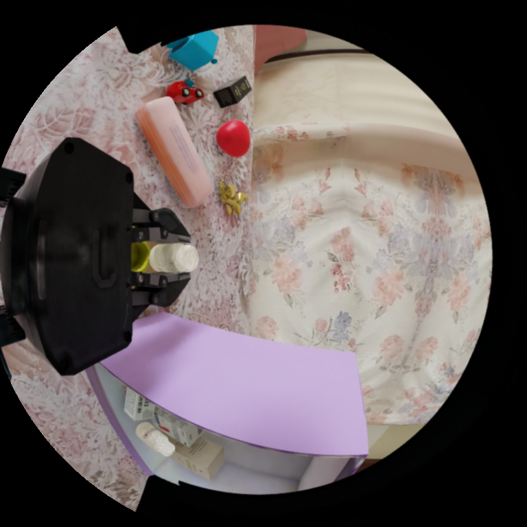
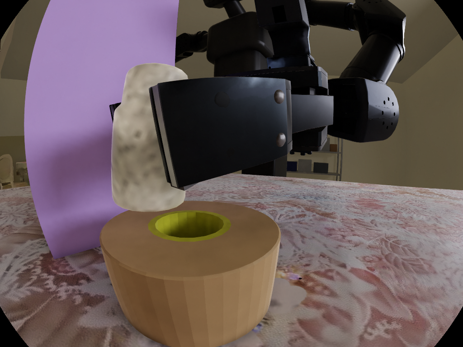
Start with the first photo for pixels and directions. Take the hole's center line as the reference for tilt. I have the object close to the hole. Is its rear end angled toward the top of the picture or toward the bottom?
Top
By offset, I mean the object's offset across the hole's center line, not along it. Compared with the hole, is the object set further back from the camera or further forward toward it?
Further back
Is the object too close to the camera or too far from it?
Too far
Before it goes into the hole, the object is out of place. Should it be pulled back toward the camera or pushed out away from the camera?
Pulled back
